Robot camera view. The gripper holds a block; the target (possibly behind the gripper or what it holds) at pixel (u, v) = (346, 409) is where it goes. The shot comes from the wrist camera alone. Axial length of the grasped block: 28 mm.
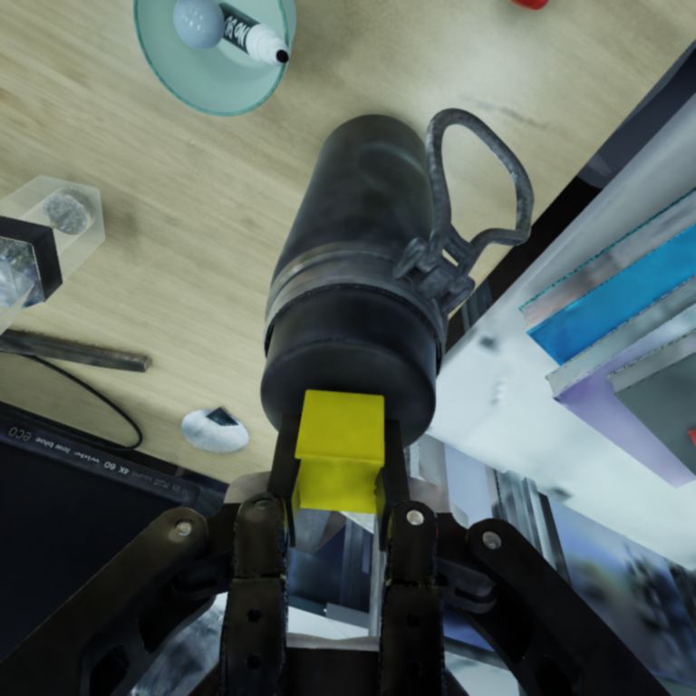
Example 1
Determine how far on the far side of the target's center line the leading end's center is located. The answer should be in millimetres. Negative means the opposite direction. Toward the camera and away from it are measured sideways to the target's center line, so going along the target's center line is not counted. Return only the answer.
-0.5
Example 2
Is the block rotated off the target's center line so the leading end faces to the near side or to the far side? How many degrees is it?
Far side, 1 deg
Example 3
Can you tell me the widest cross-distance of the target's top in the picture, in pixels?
172 px
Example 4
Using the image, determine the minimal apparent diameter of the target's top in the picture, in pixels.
119 px
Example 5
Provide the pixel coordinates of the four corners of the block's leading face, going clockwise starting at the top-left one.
(306, 388), (384, 393), (379, 446), (308, 441)
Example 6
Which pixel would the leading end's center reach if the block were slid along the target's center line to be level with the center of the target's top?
(345, 408)
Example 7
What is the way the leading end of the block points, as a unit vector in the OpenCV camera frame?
[0.07, -0.62, 0.78]
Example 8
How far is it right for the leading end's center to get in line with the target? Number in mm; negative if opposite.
0.5
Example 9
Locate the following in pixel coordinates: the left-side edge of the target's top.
(261, 400)
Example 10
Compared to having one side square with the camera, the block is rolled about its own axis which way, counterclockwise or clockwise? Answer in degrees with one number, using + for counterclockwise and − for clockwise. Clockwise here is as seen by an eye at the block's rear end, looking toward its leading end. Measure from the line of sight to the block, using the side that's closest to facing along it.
3
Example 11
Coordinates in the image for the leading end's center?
(344, 418)
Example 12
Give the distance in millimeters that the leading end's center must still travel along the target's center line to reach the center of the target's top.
4.9 mm
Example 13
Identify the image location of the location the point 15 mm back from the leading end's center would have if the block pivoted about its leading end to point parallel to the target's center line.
(340, 452)
